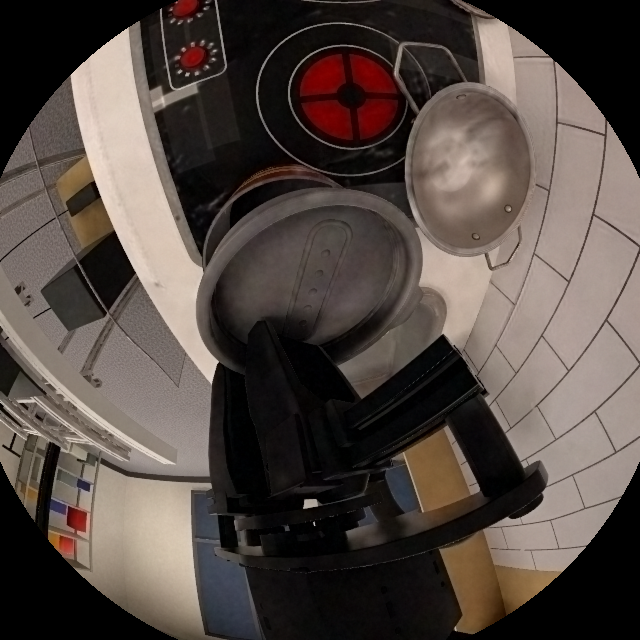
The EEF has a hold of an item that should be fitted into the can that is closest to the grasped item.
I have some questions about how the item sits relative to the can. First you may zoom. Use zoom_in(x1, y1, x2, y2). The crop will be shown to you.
zoom_in(140, 40, 480, 380)
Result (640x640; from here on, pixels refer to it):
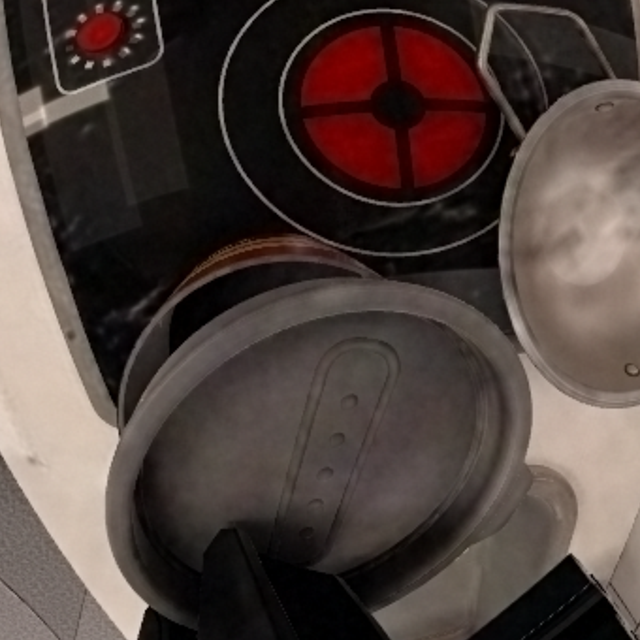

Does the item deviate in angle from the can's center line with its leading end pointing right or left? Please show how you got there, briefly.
Leading end at [322, 468]
10 mm back along its center line: [345, 511]
If it were straight, that would be at [331, 507]
The difference has a component of 12.7 px right
At about 7.02 px/mm, that's 12.7 / 7.02 = 1.8 mm
Its rear end leans asin(1.8 / 10) = 10° that way, so its leading end points left
=> left

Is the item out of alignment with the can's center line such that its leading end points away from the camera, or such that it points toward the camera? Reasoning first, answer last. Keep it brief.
Leading end at [322, 468]
10 mm back along its center line: [345, 511]
If it were straight, that would be at [331, 507]
The difference has a component of 7.4 px away from the camera
At about 5.35 px/mm, that's 7.4 / 5.35 = 1.4 mm
Its rear end leans asin(1.4 / 10) = 8° that way, so its leading end points toward the camera
=> toward

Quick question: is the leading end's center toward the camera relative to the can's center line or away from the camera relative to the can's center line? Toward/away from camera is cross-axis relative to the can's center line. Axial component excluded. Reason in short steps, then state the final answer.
Leading end at [322, 468], can at [290, 430]
Gap along the axis ≈ 15.6 mm
Pushed straight in, it lands at [310, 421]
Its miss has a component of 3.7 px toward the camera
Scale that way ≈ 4.64 px/mm
Offset = 3.7 / 4.64 = 0.8 mm
=> toward

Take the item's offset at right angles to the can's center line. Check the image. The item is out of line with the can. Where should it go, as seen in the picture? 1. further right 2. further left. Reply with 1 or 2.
2

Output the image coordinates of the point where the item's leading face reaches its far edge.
[337, 575]

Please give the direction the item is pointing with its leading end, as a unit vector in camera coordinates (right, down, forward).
[-0.36, -0.70, 0.61]

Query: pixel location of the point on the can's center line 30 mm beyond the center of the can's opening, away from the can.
[309, 538]

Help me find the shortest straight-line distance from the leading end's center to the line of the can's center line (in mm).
4.1 mm
